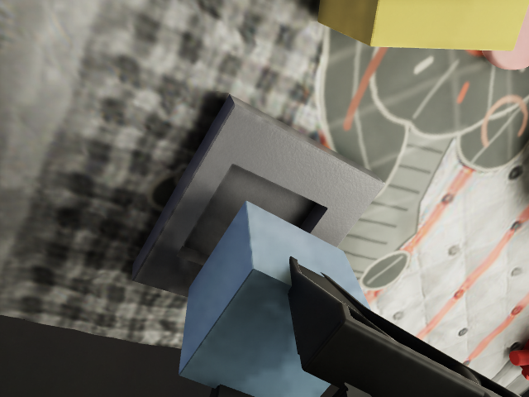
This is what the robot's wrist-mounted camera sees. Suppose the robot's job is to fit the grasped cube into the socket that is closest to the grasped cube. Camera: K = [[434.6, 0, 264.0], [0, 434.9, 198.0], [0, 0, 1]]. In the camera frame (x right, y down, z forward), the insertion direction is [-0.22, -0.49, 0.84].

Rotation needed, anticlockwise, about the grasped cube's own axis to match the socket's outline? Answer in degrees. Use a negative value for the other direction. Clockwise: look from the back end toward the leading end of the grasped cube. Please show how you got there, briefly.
Across its leading end, its midline runs from (215, 245) to (312, 291)
Matched to the socket, that would run from (215, 246) to (312, 291)
So it's rolled about 0°
=> 0
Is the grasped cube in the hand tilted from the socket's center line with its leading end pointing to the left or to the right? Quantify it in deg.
right, 6 degrees
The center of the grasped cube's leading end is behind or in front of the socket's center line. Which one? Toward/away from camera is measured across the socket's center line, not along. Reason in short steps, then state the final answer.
Leading end at (266, 269), socket at (253, 231)
Gap along the axis ≈ 14.5 mm
Pushed straight in, it lands at (260, 253)
Its miss has a component of 22.5 px away from the viewer
Scale that way ≈ 1.45 px/mm
Offset = 22.5 / 1.45 = 15.5 mm
=> behind
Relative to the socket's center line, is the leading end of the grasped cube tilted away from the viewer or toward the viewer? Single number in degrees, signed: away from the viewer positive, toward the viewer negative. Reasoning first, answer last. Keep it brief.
Leading end at (266, 269)
50 mm back along its center line: (276, 336)
If it were straight, that would be at (292, 342)
The difference has a component of 10.2 px toward the viewer
At about 1.57 px/mm, that's 10.2 / 1.57 = 6.5 mm
Its back end leans asin(6.5 / 50) = 7° that way, so its leading end points away from the viewer
=> +7
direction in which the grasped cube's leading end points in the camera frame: [-0.08, -0.42, 0.91]
